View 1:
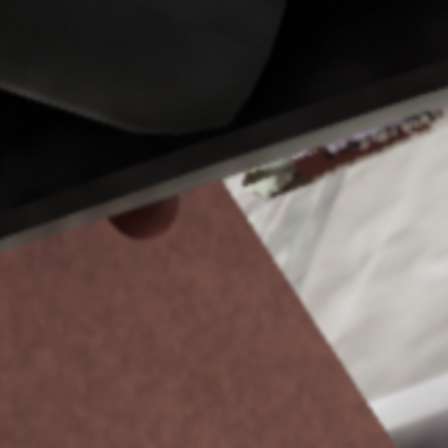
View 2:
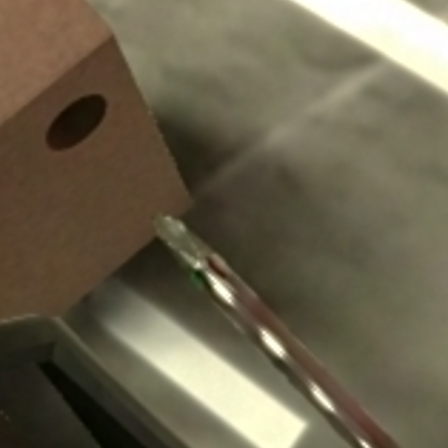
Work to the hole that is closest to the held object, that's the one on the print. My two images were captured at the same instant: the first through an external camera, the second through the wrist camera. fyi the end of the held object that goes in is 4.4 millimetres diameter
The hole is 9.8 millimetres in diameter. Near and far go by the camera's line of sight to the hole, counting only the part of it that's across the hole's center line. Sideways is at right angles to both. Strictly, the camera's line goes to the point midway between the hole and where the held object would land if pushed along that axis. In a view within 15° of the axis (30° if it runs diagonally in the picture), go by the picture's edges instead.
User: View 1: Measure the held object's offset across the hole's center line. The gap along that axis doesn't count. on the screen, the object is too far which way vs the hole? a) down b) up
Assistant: a

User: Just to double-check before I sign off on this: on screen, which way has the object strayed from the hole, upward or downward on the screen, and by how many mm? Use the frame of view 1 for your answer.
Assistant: Downward, 3.0 mm

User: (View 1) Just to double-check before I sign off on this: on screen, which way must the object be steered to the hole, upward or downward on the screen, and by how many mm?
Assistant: Upward, 3.0 mm

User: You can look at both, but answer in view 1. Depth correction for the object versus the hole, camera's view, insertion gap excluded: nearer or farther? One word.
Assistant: nearer

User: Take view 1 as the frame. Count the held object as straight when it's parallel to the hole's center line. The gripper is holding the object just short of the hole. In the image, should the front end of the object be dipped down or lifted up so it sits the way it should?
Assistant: up

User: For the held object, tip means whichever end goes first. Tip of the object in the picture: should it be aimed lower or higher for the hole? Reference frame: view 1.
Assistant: higher
